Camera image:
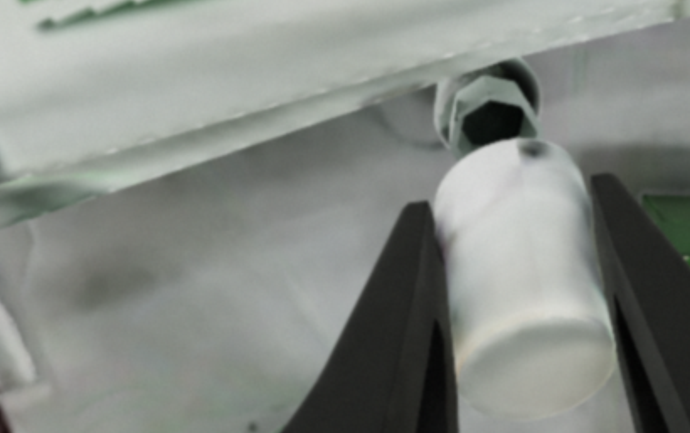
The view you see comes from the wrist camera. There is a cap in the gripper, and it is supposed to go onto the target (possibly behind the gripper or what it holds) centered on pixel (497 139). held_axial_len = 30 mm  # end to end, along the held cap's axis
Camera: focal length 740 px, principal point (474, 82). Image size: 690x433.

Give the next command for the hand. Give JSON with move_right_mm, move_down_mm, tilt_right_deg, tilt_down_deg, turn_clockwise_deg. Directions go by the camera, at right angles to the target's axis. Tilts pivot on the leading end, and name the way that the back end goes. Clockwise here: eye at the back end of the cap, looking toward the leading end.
{"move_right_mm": -0.2, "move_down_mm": -2.0, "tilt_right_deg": -3, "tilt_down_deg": -24, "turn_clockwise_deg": 0}

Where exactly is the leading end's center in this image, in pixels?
(507, 195)

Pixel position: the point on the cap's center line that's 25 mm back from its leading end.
(531, 339)

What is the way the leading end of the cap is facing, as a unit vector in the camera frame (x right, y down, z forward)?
[-0.07, -0.53, 0.84]

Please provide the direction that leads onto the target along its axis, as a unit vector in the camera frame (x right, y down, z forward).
[-0.02, -0.14, 0.99]

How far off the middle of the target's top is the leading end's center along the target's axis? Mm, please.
Can't tell exactly when looking along the axis: probably 16 to 31 mm. A look from the side would help.

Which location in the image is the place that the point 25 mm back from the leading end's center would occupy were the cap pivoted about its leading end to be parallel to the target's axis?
(521, 262)

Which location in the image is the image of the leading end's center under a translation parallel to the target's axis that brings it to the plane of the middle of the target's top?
(498, 150)
